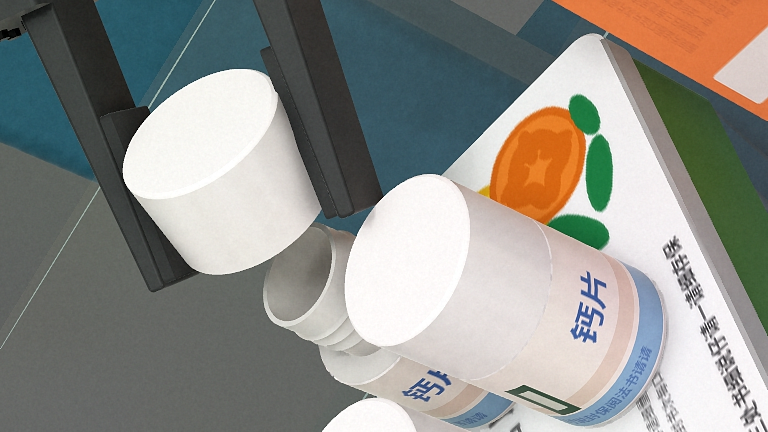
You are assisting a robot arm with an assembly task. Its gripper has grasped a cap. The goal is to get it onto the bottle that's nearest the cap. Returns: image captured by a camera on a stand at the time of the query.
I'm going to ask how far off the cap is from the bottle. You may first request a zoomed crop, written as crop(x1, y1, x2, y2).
crop(60, 20, 450, 410)
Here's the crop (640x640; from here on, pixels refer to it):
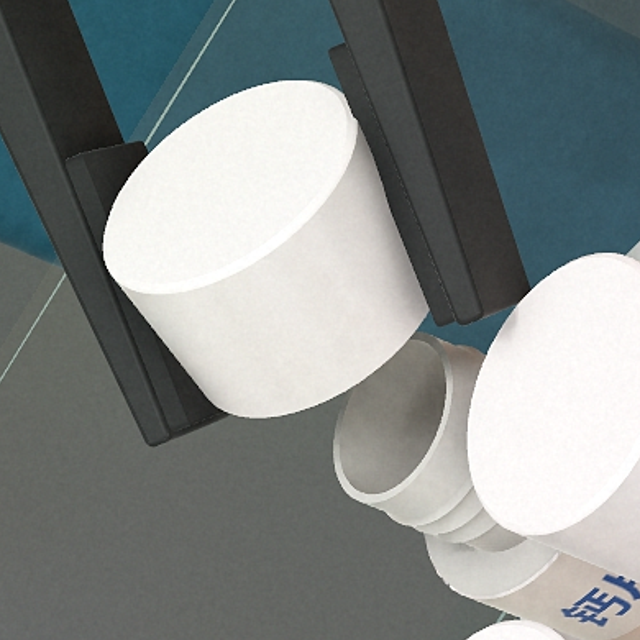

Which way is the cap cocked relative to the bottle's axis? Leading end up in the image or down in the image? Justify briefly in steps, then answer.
Leading end at (322,311)
20 mm back along its center line: (249,213)
If it were straight, that would be at (210,262)
The difference has a component of 60.3 px up in the image
At about 7.27 px/mm, that's 60.3 / 7.27 = 8.3 mm
Its rear end leans asin(8.3 / 20) = 25° that way, so its leading end points down in the image
=> Down

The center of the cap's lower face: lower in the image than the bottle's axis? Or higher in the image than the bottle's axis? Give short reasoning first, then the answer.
Leading end at (322,311), bottle at (391,416)
Gap along the axis ≈ 18.5 mm
Pushed straight on, it lands at (421,354)
Its miss has a component of 68.6 px up in the image
Scale that way ≈ 6.98 px/mm
Offset = 68.6 / 6.98 = 9.8 mm
=> Higher

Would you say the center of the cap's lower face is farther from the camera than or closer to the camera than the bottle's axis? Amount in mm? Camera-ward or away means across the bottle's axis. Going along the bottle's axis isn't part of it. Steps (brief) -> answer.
Leading end at (322,311), bottle at (391,416)
Gap along the axis ≈ 18.5 mm
Pushed straight on, it lands at (421,354)
Its miss has a component of 2.3 px closer to the camera
Scale that way ≈ 4.01 px/mm
Offset = 2.3 / 4.01 = 0.6 mm
=> 0.6 mm closer

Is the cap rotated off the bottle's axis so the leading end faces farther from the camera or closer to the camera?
Farther
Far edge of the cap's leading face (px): (246,275)
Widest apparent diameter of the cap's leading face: 287 px
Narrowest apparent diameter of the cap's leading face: 157 px
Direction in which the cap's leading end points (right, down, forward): [0.47, 0.67, 0.58]
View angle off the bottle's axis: 55°
